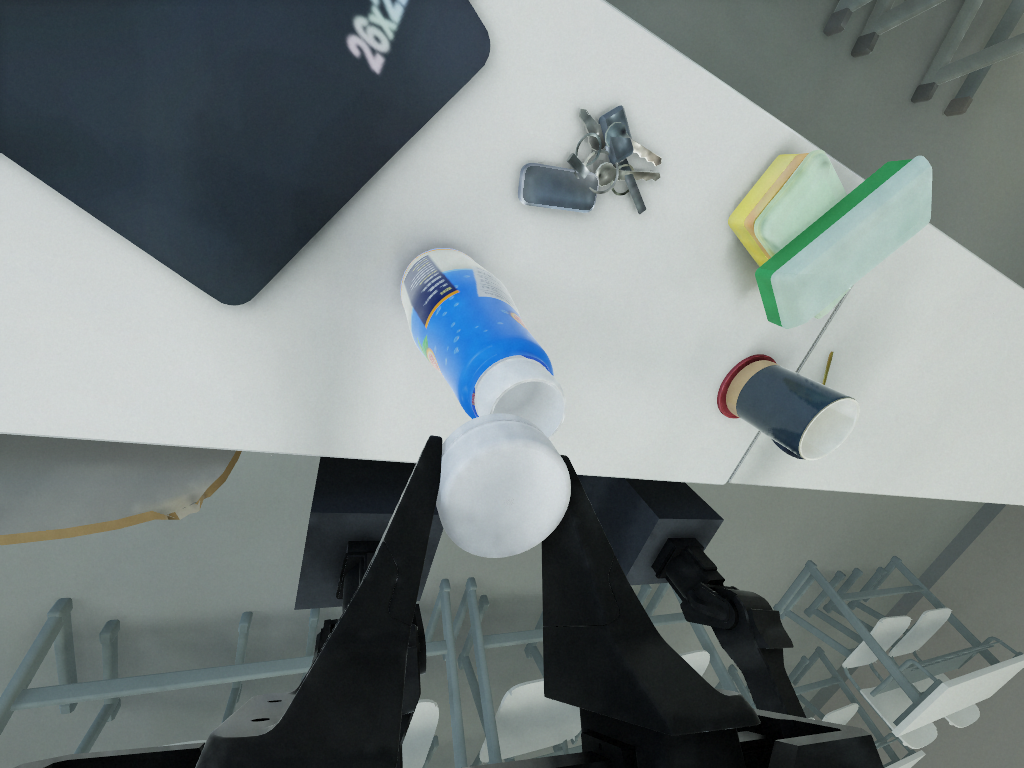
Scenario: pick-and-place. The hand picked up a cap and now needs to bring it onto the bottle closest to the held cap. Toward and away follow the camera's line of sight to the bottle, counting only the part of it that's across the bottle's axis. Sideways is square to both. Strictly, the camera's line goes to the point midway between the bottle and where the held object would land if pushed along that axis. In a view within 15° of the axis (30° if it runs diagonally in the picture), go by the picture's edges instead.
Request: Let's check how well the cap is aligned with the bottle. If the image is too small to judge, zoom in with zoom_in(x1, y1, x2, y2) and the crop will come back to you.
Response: zoom_in(300, 250, 630, 580)
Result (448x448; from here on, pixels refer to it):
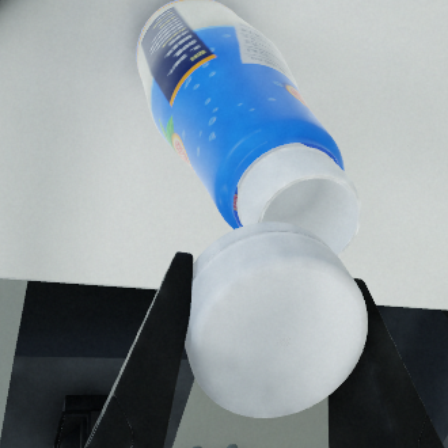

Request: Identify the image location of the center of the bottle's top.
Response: (309, 224)

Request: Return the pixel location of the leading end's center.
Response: (262, 297)

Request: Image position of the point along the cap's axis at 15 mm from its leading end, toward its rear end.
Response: (278, 330)

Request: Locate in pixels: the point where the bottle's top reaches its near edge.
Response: (287, 180)

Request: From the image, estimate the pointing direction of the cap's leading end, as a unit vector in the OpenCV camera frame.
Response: [-0.27, -0.29, 0.92]

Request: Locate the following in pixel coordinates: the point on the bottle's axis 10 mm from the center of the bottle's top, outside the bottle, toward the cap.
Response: (322, 243)

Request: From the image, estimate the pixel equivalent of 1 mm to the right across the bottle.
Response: 3.5

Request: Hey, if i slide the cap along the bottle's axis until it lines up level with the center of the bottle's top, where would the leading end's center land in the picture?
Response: (243, 252)

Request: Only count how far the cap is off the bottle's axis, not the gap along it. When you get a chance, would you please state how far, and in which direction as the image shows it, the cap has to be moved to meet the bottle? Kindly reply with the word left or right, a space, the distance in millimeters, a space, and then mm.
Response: right 20.0 mm

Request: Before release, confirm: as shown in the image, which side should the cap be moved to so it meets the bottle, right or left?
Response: Right

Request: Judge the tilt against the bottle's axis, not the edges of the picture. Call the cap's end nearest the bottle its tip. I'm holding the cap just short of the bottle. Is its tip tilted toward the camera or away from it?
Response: Away from the camera.
